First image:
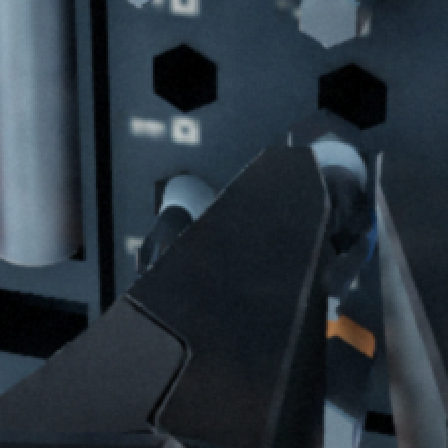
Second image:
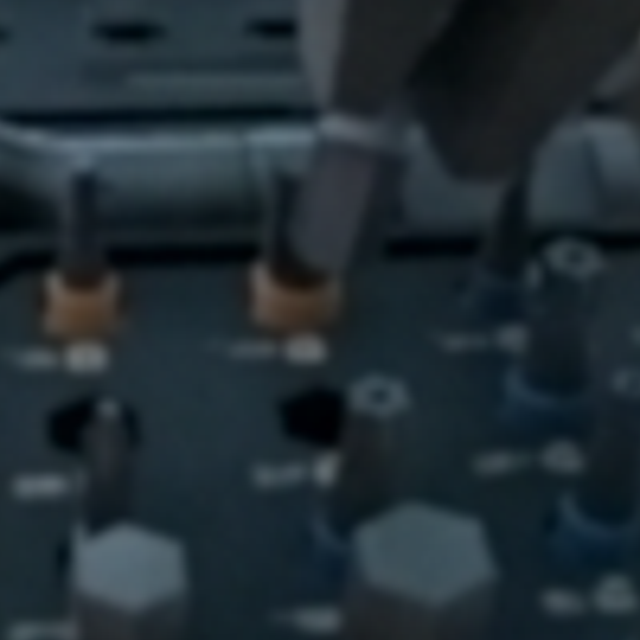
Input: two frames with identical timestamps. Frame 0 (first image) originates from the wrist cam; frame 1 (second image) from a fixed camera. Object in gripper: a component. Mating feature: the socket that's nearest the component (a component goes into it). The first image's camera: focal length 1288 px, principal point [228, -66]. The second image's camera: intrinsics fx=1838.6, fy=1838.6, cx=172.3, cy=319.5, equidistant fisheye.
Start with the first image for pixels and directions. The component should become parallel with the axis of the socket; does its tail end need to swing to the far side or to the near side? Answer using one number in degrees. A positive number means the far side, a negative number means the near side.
+17
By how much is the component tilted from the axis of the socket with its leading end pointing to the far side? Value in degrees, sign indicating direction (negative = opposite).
+17
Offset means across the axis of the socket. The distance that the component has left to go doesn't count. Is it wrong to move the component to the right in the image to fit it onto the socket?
No
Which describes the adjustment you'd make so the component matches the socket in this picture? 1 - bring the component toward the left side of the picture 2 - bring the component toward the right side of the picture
2
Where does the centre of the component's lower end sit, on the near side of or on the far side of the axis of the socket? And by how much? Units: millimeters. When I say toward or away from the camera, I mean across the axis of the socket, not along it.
2 mm to the near side
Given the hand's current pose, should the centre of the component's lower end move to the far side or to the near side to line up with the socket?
Far side
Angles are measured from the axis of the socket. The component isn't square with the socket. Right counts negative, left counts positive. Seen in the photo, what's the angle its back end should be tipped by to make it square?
9°
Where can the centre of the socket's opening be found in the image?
[352, 99]
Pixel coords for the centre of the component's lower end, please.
[323, 144]
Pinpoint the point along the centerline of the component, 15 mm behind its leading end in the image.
[334, 194]
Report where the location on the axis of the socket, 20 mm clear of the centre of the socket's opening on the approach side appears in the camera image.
[312, 197]
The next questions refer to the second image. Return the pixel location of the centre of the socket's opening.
[324, 417]
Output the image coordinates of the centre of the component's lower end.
[329, 258]
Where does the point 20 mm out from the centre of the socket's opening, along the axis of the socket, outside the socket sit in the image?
[345, 200]
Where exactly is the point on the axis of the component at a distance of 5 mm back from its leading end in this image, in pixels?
[348, 195]
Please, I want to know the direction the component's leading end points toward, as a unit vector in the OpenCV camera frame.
[-0.25, 0.90, 0.36]
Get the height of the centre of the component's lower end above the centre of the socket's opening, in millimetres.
14
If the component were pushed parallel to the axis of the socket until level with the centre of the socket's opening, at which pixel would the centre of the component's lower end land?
[316, 402]
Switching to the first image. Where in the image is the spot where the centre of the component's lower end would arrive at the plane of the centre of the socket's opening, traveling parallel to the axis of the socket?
[349, 81]
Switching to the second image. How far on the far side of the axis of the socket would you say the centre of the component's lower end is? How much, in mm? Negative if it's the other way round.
+2
